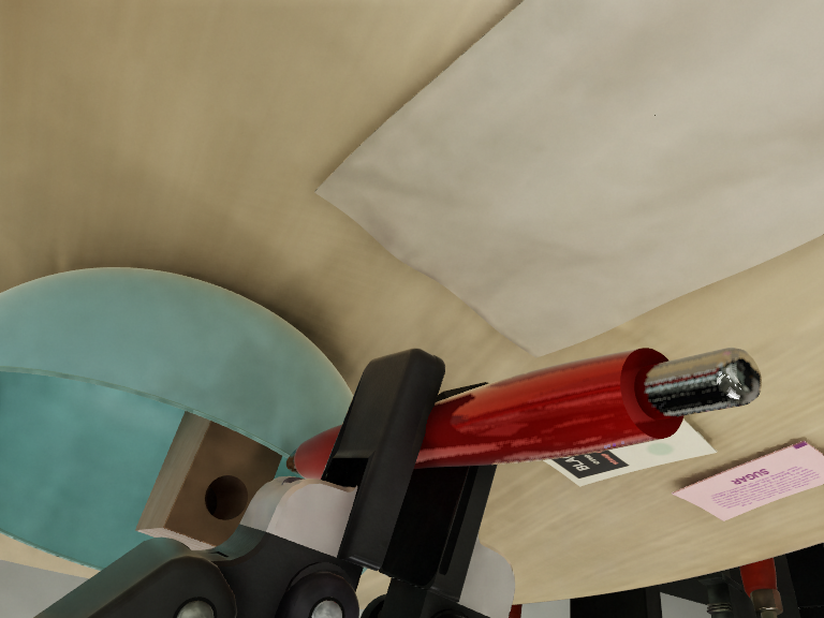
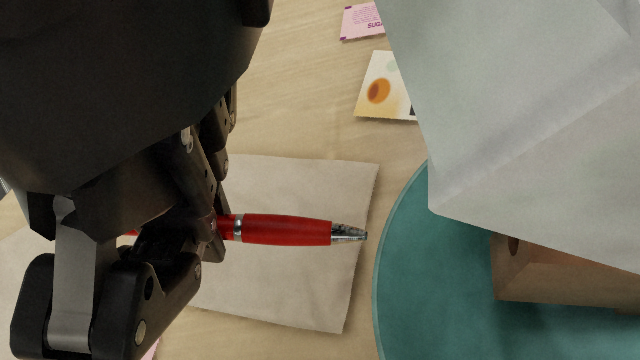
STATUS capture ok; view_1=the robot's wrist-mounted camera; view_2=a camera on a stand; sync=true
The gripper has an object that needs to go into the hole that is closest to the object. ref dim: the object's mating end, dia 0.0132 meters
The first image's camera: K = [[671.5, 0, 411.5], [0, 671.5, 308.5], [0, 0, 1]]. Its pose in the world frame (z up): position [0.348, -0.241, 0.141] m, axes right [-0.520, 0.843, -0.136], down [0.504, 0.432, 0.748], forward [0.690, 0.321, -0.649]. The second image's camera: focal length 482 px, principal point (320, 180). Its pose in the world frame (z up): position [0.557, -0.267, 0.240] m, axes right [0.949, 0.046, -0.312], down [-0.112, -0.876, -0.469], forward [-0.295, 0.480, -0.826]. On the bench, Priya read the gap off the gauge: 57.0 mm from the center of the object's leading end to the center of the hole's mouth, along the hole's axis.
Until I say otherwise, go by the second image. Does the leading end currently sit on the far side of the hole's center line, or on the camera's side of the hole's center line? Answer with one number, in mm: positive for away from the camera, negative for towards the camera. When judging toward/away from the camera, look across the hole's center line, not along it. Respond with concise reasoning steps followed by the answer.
The second image: leading end at (367, 235), hole at (513, 237)
The first image: leading end at (293, 463), hole at (226, 497)
Let g be the gap along the axis, d the offset away from the second image's camera, and s the offset downward in the second image
s ≈ 2.6 mm
In the second image it looks 56.4 mm out along the axis: 0.96 g + 0.28 d = 56.4
In the first image it looks 18.5 mm out along the axis: 0.27 g + 0.77 d - 0.58 s = 18.5
Solving: g = 57.0 mm, d = 6.0 mm
So: 6.0
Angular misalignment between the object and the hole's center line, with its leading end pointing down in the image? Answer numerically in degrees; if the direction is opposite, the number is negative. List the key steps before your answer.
Leading end at (367, 235)
50 mm back along its center line: (249, 228)
If it were straight, that would be at (249, 228)
The difference has a component of 0.7 px up in the image
At about 2.36 px/mm, that's 0.7 / 2.36 = 0.3 mm
Its rear end leans asin(0.3 / 50) = 0° that way
So: 0
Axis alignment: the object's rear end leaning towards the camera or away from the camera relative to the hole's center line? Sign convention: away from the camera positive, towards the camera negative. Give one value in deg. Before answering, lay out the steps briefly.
Leading end at (367, 235)
50 mm back along its center line: (249, 228)
If it were straight, that would be at (249, 228)
The difference has a component of 1.0 px towards the camera
At about 0.57 px/mm, that's 1.0 / 0.57 = 1.8 mm
Its rear end leans asin(1.8 / 50) = 2° that way, so its leading end points away from the camera
So: -2
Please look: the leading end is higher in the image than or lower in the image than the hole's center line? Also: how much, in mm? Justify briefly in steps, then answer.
Leading end at (367, 235), hole at (513, 237)
Gap along the axis ≈ 57.0 mm
Pushed straight in, it lands at (508, 243)
Its miss has a component of 6.5 px down in the image
Scale that way ≈ 2.52 px/mm
Offset = 6.5 / 2.52 = 2.6 mm
So: Lower, 2.6 mm
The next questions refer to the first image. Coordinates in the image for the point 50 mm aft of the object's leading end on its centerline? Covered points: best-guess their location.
(373, 447)
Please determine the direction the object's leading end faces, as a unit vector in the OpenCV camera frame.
[-0.49, 0.26, 0.83]
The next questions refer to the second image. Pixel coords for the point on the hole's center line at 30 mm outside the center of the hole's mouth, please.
(435, 233)
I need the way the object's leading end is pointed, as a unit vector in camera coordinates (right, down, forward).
[1.00, 0.05, -0.07]
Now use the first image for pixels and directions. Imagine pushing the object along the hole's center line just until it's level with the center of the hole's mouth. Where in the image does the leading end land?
(233, 479)
